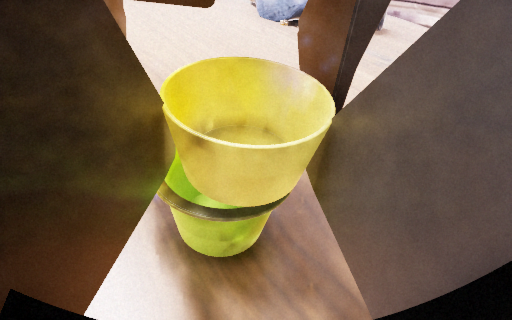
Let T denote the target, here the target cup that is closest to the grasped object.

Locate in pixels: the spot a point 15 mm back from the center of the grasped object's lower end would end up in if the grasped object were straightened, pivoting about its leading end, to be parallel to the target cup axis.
(247, 125)
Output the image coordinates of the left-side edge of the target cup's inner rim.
(162, 155)
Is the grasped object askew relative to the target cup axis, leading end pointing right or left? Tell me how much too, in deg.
Right, 1°
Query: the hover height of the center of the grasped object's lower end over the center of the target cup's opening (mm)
5.0 mm
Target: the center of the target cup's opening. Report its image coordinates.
(224, 161)
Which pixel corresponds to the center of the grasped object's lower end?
(243, 160)
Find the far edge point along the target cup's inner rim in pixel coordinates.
(229, 128)
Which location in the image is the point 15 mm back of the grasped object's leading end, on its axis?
(246, 127)
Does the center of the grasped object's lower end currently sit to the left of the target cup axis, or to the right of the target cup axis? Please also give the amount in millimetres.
Right, 6.8 mm
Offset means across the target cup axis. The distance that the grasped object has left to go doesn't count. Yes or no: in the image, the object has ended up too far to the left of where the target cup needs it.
No
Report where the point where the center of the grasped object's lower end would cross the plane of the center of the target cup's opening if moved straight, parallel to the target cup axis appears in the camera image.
(241, 171)
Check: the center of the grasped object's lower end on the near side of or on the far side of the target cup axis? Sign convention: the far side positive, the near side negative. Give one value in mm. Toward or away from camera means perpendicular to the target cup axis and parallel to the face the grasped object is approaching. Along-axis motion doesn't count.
-4.9
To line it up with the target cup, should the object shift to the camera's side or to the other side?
the other side
